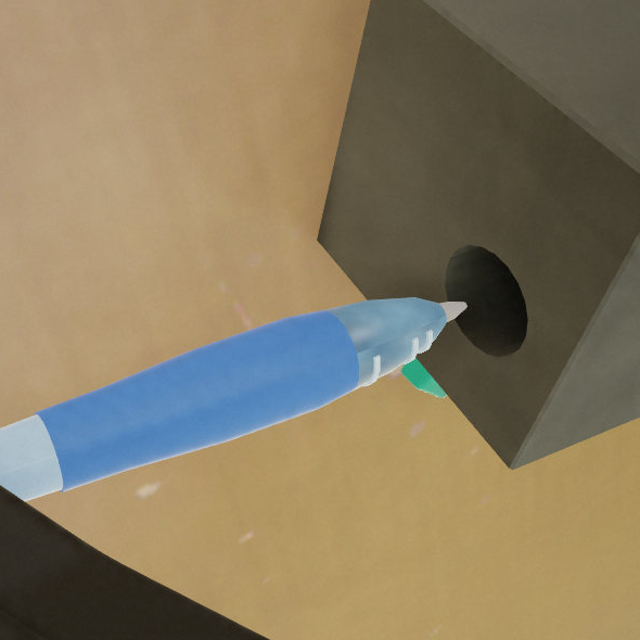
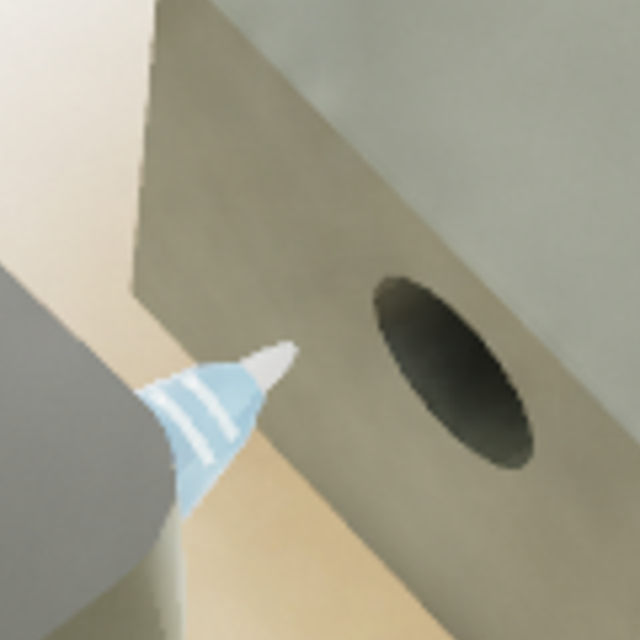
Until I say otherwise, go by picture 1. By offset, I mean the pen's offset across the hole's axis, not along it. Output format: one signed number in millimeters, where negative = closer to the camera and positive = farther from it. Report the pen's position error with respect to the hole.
-8.0

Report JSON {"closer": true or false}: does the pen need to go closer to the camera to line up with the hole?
{"closer": false}
